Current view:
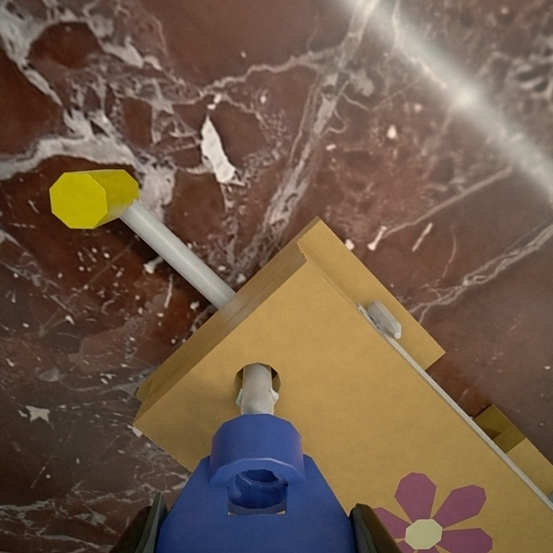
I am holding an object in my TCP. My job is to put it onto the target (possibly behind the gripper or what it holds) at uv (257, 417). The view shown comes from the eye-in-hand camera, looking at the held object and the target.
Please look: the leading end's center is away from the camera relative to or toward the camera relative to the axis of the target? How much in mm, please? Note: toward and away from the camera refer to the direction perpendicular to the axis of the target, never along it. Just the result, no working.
toward, 2.6 mm
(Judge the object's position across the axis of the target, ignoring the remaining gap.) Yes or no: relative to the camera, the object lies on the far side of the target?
No
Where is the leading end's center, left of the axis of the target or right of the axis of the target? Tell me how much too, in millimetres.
left, 0.2 mm
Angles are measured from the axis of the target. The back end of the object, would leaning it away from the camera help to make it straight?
No
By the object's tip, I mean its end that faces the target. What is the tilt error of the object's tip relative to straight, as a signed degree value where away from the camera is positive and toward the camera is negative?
-16°
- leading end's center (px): (256, 442)
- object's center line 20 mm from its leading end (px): (256, 525)
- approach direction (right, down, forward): [-0.05, -0.26, 0.96]
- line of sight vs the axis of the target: 33°
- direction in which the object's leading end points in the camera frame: [-0.03, -0.52, 0.85]
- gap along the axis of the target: 14.3 mm
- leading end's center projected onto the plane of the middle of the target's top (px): (256, 409)
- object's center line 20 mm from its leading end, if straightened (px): (257, 505)
